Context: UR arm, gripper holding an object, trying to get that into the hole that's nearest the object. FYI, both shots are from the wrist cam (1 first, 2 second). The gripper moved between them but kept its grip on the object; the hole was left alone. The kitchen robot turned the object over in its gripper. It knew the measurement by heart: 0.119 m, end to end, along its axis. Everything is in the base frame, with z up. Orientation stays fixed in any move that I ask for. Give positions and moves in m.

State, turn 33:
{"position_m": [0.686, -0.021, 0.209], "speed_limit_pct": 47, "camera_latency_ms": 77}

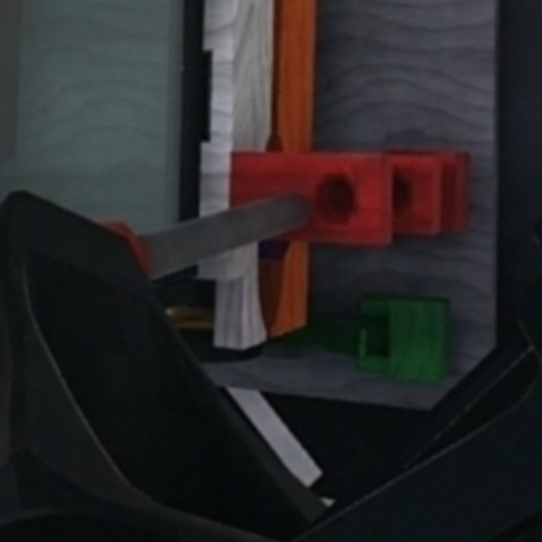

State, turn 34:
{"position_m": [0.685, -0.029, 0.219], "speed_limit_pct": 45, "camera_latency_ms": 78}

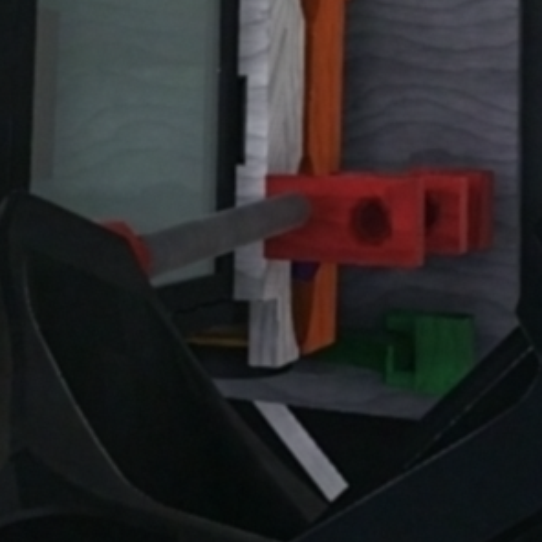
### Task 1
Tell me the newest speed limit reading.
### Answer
45%

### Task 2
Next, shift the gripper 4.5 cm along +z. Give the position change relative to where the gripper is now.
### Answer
[0.000, 0.000, 0.045]

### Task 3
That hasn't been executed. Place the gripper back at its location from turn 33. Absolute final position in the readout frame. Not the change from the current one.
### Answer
[0.686, -0.021, 0.209]
